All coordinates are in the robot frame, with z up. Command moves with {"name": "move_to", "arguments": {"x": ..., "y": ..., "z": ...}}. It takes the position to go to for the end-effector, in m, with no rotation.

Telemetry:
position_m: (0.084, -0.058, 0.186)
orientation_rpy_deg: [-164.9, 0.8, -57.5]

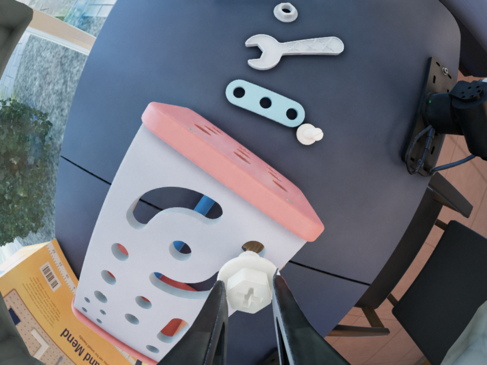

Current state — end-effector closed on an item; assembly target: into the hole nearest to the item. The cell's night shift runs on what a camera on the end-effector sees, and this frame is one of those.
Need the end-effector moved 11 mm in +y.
{"name": "move_to", "arguments": {"x": 0.084, "y": -0.047, "z": 0.186}}
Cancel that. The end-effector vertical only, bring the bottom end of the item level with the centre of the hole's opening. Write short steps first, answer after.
Now at (0.084, -0.058, 0.186)
Move by (0.000, 0.000, -0.002)
x: 0.084 + 0.000 = 0.084
y: -0.058 + 0.000 = -0.058
z: 0.186 - 0.002 = 0.184
Answer: {"name": "move_to", "arguments": {"x": 0.084, "y": -0.058, "z": 0.184}}
